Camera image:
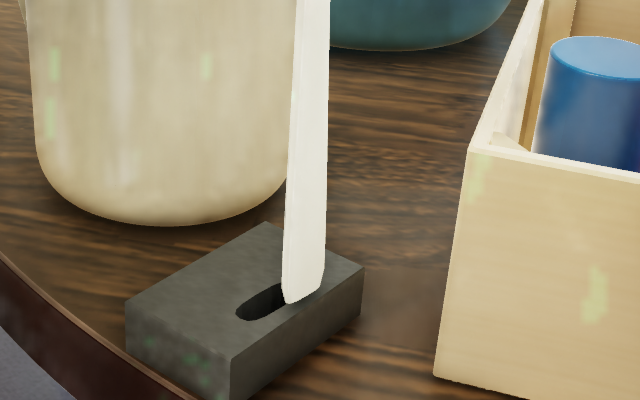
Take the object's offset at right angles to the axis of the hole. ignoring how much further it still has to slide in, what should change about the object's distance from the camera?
make it closer

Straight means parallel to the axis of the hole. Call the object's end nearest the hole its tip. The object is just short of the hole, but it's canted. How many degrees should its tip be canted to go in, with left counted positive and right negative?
+2°

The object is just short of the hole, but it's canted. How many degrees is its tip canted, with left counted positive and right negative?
-2°

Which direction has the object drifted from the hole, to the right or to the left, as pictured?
It has drifted to the right.

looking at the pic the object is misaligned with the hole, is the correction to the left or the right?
to the left

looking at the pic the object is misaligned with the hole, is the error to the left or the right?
to the right

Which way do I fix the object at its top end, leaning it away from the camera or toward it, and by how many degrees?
Toward the camera, 5°
